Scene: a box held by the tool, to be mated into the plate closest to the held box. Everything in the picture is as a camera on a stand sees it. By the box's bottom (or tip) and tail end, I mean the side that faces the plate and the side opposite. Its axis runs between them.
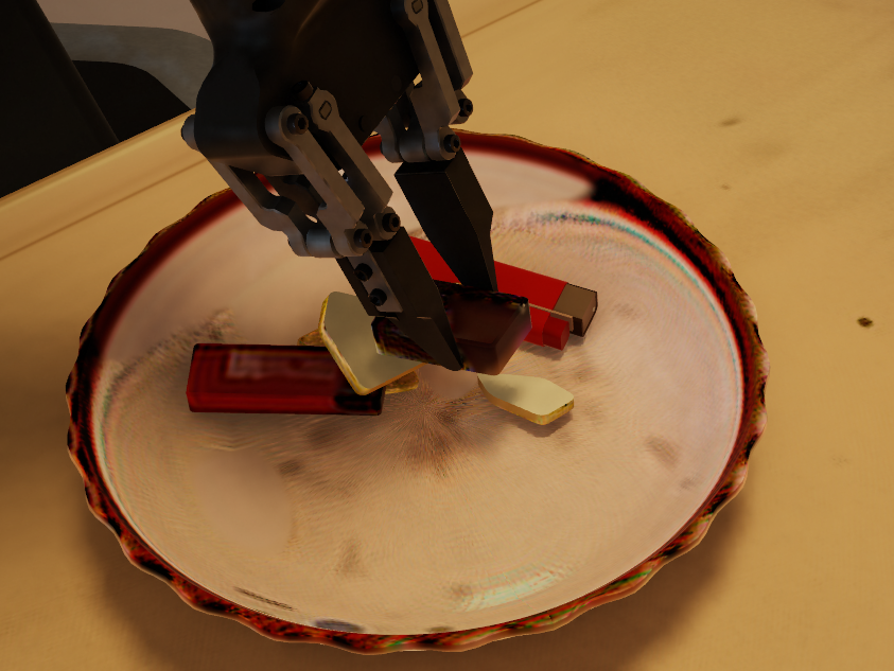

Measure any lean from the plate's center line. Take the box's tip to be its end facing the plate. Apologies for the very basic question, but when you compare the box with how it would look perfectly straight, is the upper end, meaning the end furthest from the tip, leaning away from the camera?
Yes

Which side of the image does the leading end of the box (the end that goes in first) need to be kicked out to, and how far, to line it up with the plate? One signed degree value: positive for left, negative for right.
5°

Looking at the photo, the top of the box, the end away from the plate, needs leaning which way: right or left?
right

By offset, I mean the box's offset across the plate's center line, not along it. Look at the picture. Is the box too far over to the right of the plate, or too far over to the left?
right

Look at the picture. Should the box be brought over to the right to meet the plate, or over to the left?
left

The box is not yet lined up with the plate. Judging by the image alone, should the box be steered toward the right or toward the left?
Toward the left
